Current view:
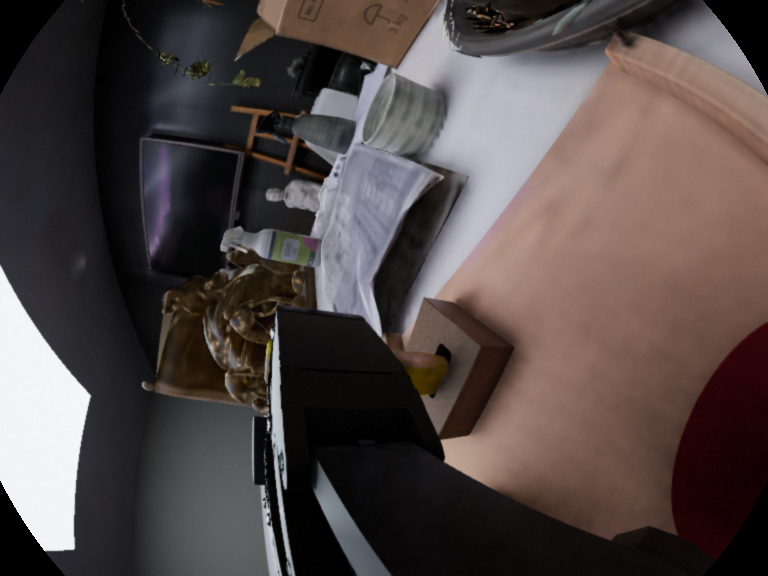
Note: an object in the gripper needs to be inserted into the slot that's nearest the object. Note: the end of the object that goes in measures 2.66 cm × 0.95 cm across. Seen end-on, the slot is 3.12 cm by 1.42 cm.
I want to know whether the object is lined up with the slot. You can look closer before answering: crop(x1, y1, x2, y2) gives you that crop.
crop(390, 330, 500, 440)
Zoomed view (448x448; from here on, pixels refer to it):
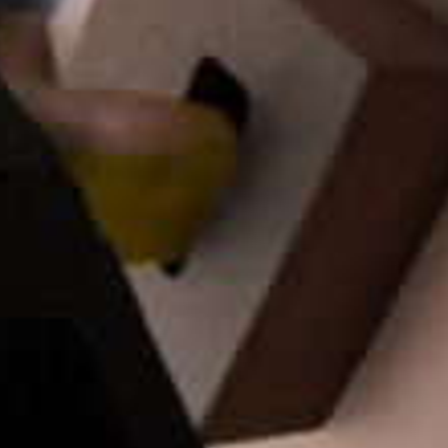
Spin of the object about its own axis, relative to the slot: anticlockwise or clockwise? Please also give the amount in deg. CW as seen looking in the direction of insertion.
7 deg clockwise
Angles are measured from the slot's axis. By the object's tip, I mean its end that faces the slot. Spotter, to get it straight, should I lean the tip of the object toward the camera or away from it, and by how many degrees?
Away from the camera, 3°
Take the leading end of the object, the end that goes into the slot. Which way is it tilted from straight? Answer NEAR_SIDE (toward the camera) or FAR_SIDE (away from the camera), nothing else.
NEAR_SIDE
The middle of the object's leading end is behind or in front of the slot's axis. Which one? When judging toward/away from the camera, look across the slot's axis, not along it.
In front
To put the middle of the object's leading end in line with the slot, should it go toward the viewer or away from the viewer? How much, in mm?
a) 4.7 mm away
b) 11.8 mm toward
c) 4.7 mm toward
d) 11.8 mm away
a
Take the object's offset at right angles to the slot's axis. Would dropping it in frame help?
No
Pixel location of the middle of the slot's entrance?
[189, 168]
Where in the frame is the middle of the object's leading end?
[204, 185]
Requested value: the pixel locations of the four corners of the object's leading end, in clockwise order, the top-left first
[222, 101], [250, 142], [187, 265], [163, 222]
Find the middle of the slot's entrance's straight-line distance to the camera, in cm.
17.0 cm
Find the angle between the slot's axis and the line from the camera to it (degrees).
55
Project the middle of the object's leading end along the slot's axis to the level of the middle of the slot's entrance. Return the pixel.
[209, 185]
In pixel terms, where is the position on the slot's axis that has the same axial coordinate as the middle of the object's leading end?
[185, 168]
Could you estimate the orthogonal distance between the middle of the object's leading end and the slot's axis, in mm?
5.2
